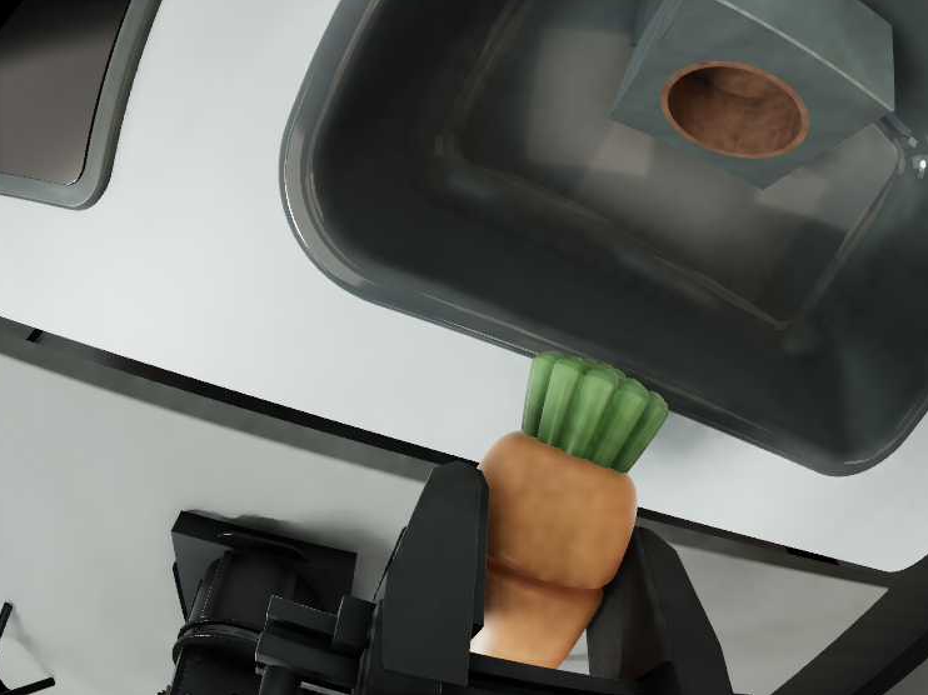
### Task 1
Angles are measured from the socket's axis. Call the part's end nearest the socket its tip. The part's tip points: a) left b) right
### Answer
b
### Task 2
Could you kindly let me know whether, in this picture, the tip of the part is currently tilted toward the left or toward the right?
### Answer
The tip is tilted toward the right.
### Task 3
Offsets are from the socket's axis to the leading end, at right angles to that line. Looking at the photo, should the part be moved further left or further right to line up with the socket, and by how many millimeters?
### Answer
Further right, 13.7 mm
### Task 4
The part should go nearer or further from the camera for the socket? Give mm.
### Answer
Further, 3.0 mm.
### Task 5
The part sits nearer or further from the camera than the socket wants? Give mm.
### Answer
Nearer, 3.0 mm.
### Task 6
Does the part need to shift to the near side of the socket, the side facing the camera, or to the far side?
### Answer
far
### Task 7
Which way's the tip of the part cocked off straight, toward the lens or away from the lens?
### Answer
Toward
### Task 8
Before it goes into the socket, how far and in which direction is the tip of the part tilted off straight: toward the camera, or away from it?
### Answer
3.4° toward the camera
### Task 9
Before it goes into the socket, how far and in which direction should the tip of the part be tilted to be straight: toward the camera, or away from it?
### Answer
3.4° away from the camera
